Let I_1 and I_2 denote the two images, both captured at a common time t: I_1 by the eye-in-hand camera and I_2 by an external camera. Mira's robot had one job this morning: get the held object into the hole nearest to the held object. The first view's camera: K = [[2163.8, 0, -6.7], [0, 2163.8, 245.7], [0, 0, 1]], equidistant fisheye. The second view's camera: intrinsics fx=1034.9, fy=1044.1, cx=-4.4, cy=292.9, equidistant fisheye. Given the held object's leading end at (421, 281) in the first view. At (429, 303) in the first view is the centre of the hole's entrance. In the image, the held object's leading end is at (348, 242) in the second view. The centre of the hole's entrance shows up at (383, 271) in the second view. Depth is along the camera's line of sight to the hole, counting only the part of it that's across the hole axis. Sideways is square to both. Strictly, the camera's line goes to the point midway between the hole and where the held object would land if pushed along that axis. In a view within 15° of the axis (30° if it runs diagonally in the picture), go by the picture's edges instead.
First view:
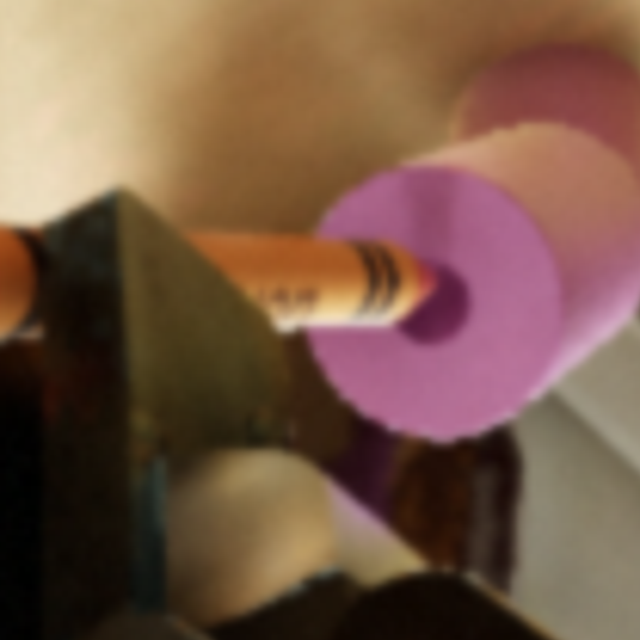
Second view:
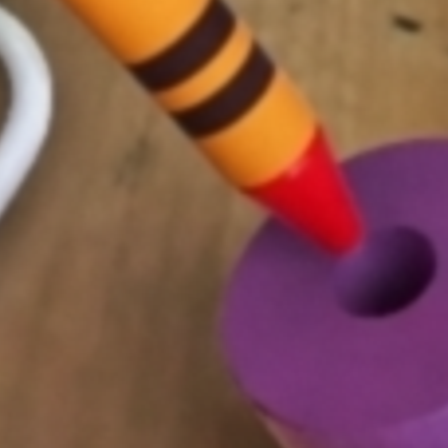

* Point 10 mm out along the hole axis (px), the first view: (400, 319)
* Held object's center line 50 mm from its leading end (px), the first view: (198, 281)
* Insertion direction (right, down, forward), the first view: [0.48, -0.14, 0.86]
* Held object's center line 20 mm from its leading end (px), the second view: (197, 59)
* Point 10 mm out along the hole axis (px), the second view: (336, 184)
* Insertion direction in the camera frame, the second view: [0.57, 0.60, 0.55]
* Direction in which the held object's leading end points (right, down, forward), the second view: [0.68, 0.60, 0.42]
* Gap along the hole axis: 2 mm
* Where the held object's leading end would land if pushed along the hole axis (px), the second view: (358, 261)
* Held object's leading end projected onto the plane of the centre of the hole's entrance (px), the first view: (428, 277)
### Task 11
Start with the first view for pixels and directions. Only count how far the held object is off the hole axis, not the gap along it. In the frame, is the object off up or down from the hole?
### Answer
up
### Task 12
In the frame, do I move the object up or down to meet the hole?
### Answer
down
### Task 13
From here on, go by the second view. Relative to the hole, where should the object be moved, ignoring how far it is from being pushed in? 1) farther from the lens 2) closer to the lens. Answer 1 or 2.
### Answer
2
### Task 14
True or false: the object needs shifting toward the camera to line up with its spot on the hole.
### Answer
True
